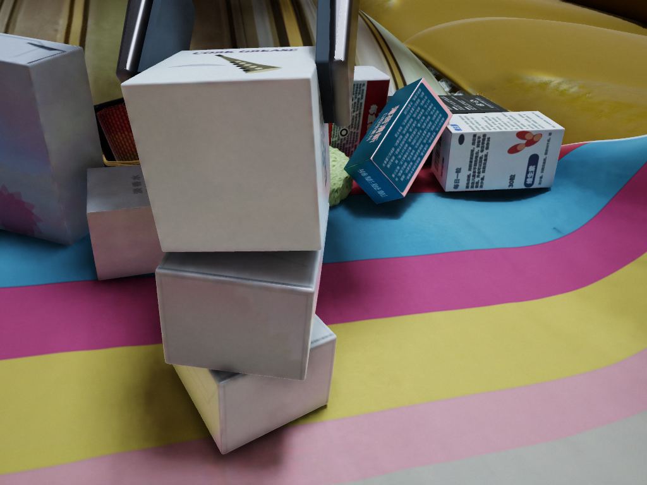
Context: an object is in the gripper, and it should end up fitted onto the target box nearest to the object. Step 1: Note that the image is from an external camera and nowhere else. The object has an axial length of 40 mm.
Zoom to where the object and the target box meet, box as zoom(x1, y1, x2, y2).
zoom(0, 0, 390, 390)
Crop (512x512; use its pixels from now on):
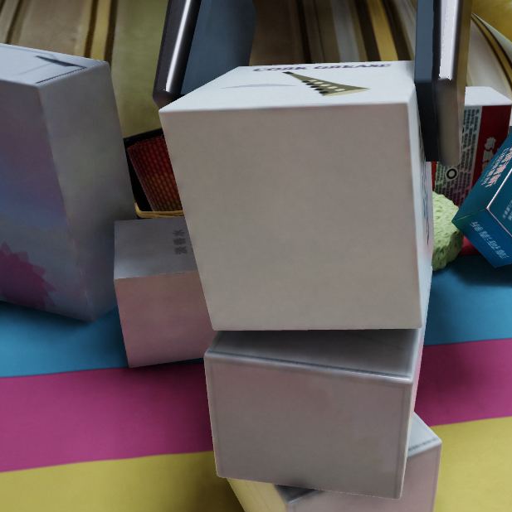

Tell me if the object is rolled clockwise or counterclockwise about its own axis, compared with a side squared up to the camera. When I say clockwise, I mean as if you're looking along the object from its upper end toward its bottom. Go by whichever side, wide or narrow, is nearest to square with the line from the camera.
clockwise

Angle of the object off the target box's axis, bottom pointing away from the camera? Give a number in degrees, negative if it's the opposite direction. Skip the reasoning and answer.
-4

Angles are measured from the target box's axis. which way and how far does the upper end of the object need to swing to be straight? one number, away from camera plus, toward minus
-4°

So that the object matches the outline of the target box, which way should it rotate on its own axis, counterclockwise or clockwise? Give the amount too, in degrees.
clockwise, 1°

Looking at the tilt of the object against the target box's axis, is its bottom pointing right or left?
right

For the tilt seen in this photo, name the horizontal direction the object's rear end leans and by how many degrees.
Left, 8°

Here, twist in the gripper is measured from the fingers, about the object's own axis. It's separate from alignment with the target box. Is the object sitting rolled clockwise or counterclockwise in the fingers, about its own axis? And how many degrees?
0°
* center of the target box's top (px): [332, 303]
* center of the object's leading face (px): [335, 281]
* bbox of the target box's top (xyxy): [199, 244, 433, 381]
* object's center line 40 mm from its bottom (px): [307, 80]
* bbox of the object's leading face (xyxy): [211, 240, 434, 332]
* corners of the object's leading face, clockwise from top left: [268, 244], [434, 240], [423, 330], [211, 332]
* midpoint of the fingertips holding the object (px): [315, 131]
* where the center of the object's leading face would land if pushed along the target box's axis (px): [335, 302]
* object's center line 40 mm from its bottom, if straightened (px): [338, 84]
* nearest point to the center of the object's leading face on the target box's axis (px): [332, 282]
